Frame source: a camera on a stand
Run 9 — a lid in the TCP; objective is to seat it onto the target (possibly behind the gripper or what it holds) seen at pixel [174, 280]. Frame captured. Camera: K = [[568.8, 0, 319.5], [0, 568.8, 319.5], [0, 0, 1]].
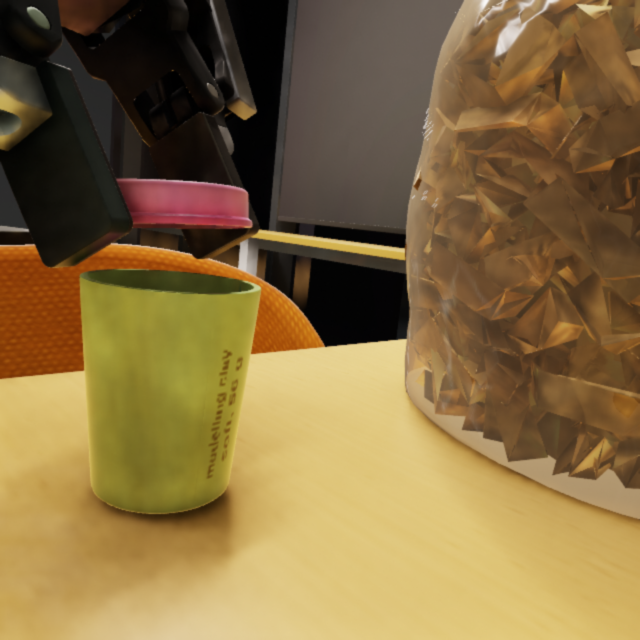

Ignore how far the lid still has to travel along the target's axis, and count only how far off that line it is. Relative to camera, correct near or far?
Near
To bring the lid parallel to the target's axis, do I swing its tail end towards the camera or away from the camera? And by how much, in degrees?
towards, 3.3°
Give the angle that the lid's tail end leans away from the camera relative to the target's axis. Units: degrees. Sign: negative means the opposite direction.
3.3
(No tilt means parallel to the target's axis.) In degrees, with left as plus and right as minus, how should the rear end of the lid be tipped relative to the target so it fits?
-4.6°
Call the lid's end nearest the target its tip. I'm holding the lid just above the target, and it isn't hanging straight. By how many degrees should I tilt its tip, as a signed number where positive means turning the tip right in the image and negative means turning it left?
-4.6°
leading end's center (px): (156,226)
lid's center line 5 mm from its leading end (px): (156,206)
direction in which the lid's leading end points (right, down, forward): [-0.01, 0.99, 0.13]
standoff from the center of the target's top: 13.1 mm
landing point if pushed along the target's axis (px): (154,276)
